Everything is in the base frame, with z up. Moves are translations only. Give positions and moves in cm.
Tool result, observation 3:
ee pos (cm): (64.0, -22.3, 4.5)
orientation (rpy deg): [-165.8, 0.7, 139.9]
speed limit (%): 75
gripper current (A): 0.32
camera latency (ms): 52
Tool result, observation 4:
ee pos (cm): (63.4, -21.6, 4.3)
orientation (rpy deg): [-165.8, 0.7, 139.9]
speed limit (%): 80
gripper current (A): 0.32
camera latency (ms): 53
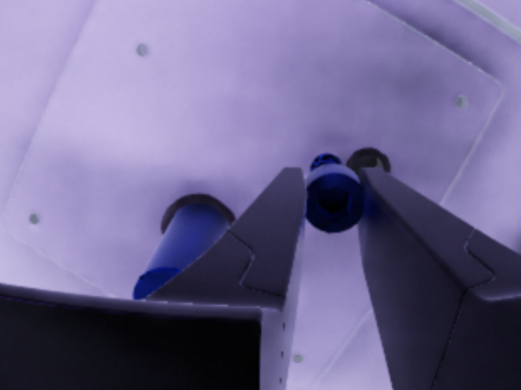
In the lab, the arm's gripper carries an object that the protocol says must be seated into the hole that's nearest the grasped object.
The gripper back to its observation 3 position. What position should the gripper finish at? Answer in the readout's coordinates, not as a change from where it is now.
(64.0, -22.3, 4.5)

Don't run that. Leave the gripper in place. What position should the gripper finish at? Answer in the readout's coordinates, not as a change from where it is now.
(63.4, -21.6, 4.3)
